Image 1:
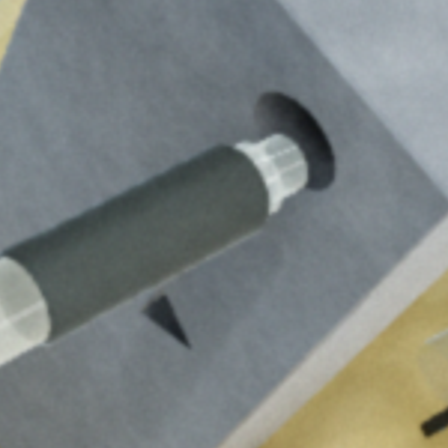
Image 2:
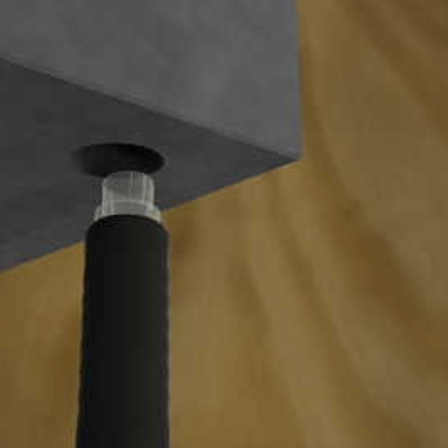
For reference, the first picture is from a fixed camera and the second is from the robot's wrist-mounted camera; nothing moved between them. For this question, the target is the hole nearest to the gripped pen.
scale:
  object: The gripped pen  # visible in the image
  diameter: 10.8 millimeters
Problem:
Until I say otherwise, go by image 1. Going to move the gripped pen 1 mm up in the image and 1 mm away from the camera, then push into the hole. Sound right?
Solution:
No. Swing the gripped pen's back end 6 deg down in the image and 6 deg away from the camera, pivoting on its leading end. Then make that move, and guide it straight in.
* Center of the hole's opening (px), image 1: x=294, y=141
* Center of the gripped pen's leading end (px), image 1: x=286, y=162
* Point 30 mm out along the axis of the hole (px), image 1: x=90, y=282
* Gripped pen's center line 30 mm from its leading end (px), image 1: x=74, y=272
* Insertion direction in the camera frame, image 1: [0.78, -0.52, 0.34]
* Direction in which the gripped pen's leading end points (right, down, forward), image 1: [0.81, -0.41, 0.42]
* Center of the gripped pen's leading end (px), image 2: x=128, y=183
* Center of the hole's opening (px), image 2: x=115, y=161
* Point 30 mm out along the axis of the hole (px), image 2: x=109, y=390
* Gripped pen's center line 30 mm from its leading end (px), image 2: x=123, y=407
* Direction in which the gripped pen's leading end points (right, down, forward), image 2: [0.04, -0.88, 0.47]
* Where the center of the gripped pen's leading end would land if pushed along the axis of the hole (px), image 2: x=128, y=162
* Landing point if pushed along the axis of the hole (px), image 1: x=305, y=149

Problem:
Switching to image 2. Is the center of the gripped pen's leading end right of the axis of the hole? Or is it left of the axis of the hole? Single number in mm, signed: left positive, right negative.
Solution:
-2

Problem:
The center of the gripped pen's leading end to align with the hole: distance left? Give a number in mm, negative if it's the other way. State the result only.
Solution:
2

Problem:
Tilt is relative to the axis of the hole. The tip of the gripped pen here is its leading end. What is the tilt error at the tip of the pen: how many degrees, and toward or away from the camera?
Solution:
8° away from the camera
